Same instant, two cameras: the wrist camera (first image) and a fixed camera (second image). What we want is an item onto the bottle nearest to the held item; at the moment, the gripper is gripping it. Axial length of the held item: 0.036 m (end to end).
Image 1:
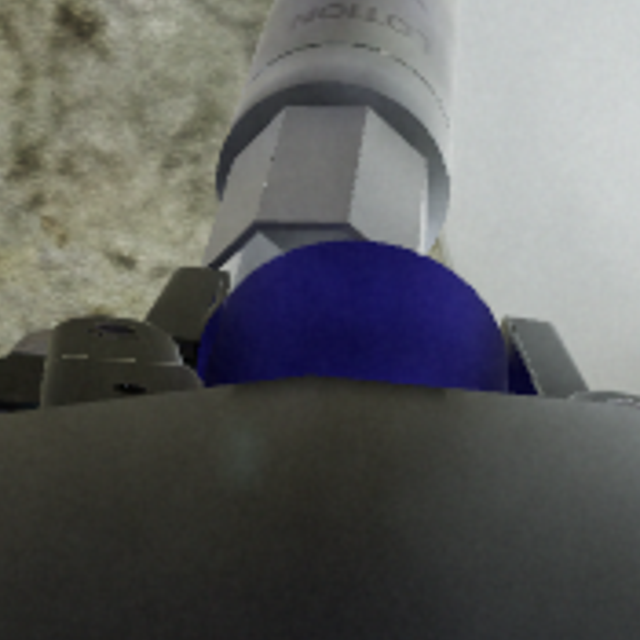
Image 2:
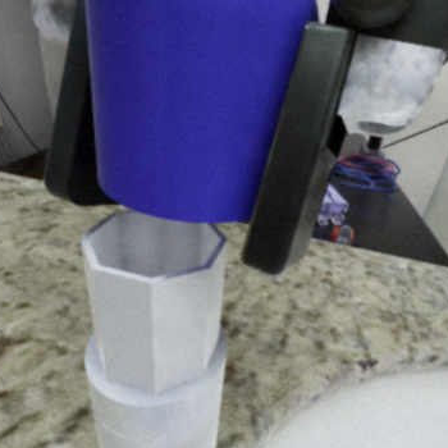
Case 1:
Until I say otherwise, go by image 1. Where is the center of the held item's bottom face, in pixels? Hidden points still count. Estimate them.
x=356, y=370

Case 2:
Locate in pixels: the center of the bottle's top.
x=307, y=317

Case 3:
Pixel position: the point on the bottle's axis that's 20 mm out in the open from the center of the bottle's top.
x=290, y=412

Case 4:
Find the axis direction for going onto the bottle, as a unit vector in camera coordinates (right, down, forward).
[0.09, -0.63, 0.77]

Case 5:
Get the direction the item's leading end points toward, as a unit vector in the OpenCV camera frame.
[0.08, -0.63, 0.77]

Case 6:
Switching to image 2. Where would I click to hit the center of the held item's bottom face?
x=197, y=178

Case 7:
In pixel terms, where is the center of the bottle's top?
x=156, y=237

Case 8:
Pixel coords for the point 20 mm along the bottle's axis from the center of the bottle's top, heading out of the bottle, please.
x=155, y=148

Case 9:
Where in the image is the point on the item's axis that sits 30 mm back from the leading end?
x=208, y=2

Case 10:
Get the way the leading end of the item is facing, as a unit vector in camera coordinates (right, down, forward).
[-0.15, 0.86, 0.49]

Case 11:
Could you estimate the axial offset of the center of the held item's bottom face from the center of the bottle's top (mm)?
15 mm

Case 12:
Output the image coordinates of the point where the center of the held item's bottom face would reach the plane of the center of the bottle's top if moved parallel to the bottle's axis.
x=194, y=240

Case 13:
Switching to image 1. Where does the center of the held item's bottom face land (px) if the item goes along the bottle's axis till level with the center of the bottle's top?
x=365, y=302

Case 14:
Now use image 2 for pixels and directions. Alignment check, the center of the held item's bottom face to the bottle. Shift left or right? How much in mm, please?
left, 8 mm

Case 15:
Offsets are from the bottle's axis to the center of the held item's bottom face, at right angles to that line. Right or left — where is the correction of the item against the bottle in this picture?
Left

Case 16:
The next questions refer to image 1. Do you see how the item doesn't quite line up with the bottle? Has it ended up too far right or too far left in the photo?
It's ended up too far right.

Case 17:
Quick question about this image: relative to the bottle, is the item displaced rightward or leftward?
It's displaced rightward.
